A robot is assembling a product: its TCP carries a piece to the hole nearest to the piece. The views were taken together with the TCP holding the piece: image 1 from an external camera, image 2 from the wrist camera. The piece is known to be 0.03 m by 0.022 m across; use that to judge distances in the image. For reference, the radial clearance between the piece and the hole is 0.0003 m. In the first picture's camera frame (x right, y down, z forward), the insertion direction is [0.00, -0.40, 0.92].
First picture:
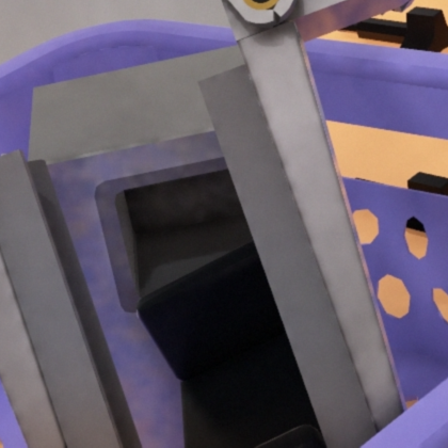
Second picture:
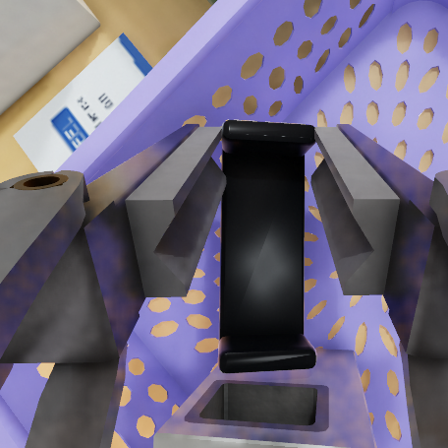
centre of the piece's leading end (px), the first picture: (232, 308)
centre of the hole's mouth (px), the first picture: (205, 230)
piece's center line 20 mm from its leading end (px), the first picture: (238, 359)
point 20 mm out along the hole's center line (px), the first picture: (212, 278)
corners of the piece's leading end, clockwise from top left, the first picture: (132, 297), (276, 224), (331, 318), (189, 388)
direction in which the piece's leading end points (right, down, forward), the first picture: [0.02, -0.39, 0.92]
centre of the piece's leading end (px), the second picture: (264, 360)
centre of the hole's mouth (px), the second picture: (262, 401)
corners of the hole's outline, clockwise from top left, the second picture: (223, 382), (317, 388), (315, 426), (196, 417)
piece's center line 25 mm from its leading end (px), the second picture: (265, 283)
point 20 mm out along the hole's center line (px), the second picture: (262, 330)
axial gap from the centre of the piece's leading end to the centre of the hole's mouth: 7.0 mm
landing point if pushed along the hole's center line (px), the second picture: (264, 382)
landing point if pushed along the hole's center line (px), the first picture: (229, 291)
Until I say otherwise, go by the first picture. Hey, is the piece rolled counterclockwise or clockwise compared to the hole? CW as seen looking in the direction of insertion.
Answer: counterclockwise
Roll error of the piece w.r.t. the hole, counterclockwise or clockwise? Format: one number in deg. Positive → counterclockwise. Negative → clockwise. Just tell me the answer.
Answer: 17
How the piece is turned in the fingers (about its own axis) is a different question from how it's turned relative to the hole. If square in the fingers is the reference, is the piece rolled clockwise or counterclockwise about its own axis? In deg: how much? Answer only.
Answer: counterclockwise, 8°
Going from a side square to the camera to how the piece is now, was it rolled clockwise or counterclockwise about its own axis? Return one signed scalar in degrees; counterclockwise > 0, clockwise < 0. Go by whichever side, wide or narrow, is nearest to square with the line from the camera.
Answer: 22
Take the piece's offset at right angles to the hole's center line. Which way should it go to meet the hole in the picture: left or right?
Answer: Left
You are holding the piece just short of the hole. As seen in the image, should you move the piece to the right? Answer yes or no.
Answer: No
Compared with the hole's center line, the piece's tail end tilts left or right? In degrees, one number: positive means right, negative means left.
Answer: -1
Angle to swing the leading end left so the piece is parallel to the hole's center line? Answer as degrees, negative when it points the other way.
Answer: 1
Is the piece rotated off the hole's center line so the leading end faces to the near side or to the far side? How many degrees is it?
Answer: far side, 1°
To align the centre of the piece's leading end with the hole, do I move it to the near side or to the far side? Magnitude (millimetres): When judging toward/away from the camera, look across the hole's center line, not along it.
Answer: near side, 13.2 mm
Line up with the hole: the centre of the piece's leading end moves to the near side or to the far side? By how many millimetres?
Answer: near side, 13.2 mm
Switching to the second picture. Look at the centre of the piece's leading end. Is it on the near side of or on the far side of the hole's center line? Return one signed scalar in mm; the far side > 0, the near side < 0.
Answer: 13.4
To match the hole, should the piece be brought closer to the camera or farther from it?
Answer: Closer
